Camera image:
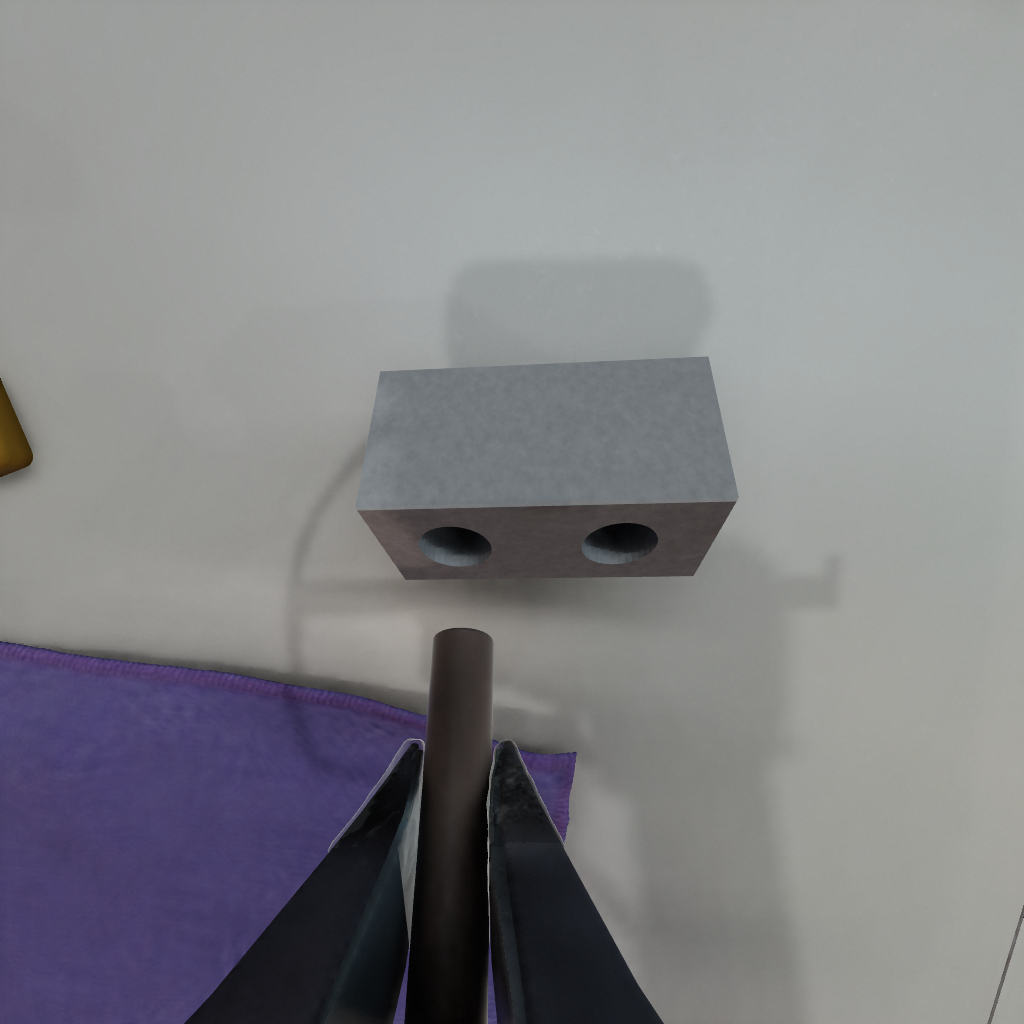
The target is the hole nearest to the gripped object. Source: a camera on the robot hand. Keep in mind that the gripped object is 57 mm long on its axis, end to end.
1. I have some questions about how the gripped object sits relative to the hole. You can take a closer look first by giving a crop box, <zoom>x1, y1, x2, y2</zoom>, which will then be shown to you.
<zoom>120, 410, 710, 1000</zoom>
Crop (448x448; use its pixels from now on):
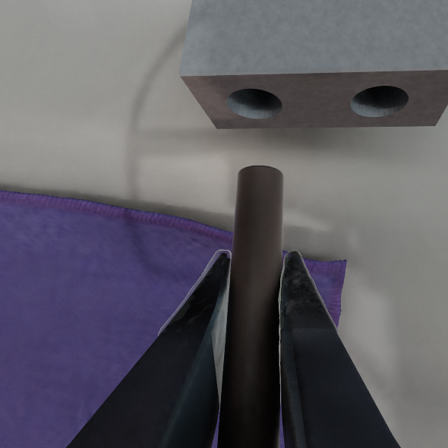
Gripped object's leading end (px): (260, 173)
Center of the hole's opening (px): (254, 104)
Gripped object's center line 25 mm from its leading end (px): (256, 280)
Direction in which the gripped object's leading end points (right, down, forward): [0.00, -0.87, 0.49]
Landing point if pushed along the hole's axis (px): (264, 110)
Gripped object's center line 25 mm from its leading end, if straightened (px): (254, 280)
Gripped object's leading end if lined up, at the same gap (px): (249, 169)
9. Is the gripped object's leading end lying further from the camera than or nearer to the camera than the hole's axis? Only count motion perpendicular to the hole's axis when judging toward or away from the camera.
Further
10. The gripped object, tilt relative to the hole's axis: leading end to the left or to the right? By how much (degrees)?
1° left
